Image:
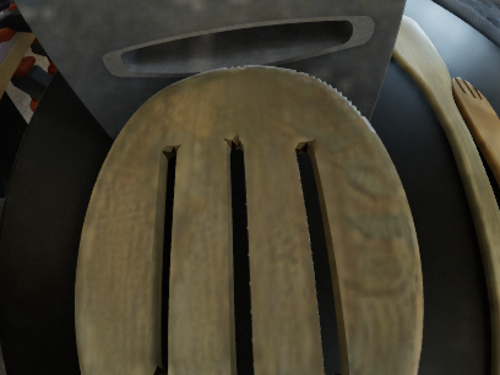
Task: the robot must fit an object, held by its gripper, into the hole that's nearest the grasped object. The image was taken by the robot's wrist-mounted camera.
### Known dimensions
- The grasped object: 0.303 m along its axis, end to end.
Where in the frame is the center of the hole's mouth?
[233, 50]

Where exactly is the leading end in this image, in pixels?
[234, 69]

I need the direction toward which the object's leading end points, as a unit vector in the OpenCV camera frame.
[-0.02, -0.82, 0.57]

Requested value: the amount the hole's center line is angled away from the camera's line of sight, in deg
36 degrees

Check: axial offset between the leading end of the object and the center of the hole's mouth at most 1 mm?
Yes

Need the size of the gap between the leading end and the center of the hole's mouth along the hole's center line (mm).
0.5 mm

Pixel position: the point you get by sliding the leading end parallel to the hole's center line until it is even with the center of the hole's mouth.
[234, 68]

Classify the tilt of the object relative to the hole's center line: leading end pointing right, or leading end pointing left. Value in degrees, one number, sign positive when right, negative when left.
+1

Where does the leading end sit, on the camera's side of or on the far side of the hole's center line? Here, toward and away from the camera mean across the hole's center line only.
Far side

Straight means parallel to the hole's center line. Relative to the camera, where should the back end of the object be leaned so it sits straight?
Away from the camera

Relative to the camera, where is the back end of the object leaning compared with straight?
Toward the camera
